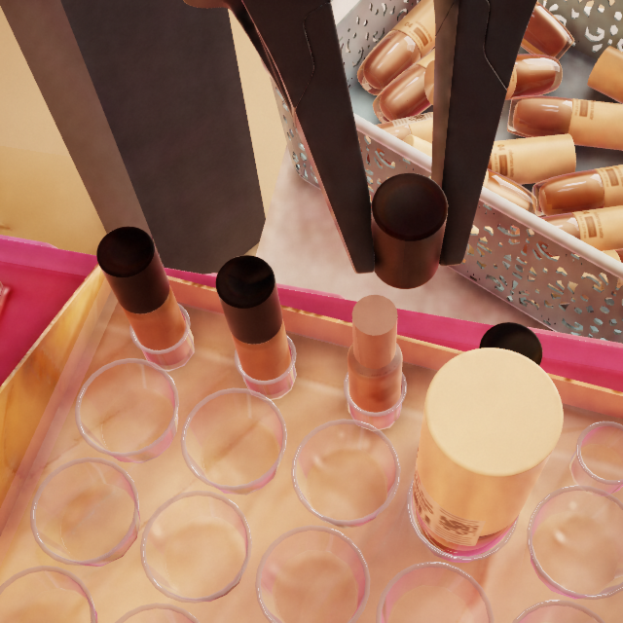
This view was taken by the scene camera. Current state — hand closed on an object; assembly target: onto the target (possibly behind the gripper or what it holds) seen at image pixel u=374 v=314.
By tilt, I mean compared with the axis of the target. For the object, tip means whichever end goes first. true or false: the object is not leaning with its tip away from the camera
false
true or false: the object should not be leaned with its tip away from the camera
true
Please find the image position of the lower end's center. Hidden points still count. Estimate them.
[404, 258]
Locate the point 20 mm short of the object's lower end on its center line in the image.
[409, 215]
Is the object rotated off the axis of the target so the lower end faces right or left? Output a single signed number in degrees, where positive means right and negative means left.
-1
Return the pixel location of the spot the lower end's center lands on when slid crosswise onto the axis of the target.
[375, 256]
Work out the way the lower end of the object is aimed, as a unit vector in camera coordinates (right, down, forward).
[0.04, 0.37, 0.93]
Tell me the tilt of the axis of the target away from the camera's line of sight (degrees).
26°
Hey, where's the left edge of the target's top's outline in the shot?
[351, 314]
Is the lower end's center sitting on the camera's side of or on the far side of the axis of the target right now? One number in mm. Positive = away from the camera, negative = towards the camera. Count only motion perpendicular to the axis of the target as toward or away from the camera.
0
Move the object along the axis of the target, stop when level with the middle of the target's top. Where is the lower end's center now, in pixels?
[400, 317]
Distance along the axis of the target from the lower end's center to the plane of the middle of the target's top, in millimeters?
29 mm
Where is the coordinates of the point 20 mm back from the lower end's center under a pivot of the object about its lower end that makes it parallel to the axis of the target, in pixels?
[408, 208]
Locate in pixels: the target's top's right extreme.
[397, 315]
